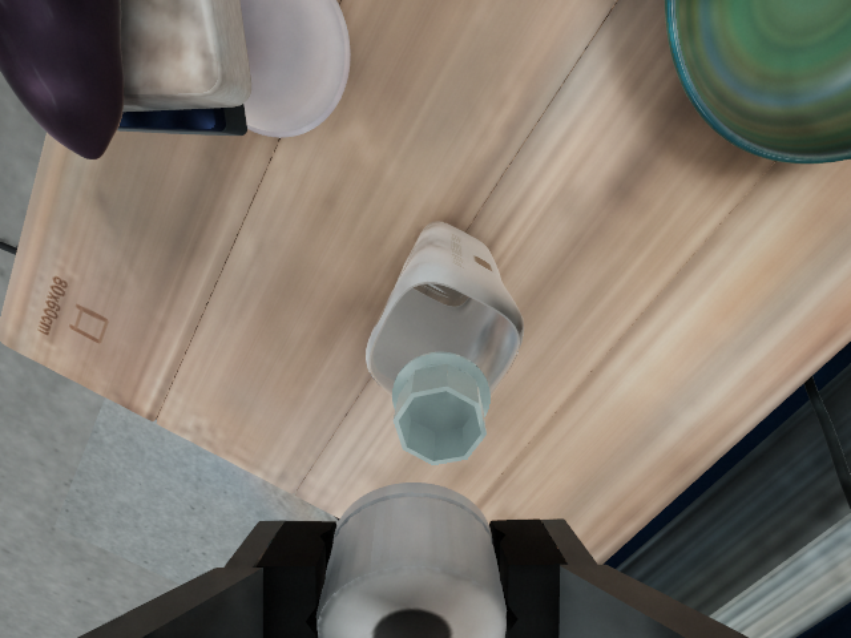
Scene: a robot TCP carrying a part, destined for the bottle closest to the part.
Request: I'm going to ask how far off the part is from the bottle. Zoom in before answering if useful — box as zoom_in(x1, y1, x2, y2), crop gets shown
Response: zoom_in(220, 208, 650, 638)
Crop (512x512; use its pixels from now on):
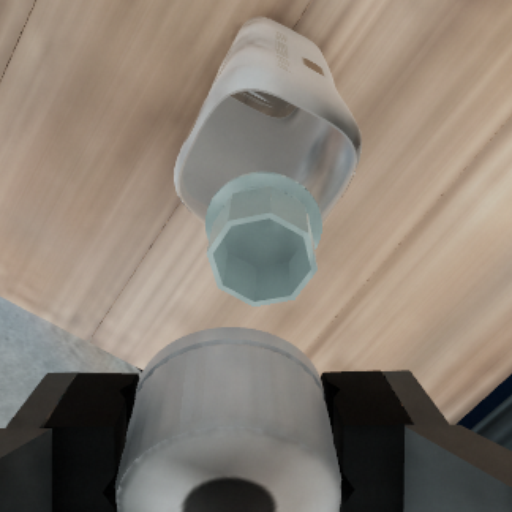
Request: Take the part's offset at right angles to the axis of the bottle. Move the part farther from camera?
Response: No
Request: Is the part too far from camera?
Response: Yes
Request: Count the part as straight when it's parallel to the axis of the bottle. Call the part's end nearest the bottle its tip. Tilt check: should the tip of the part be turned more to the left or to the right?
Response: right
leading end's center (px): (230, 398)
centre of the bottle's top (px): (261, 262)
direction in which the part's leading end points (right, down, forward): [-0.02, -0.35, 0.94]
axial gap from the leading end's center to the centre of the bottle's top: 34.4 mm
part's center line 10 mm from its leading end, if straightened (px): (224, 455)
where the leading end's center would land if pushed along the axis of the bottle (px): (242, 274)
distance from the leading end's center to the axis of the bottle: 5.8 mm
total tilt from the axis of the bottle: 4 degrees
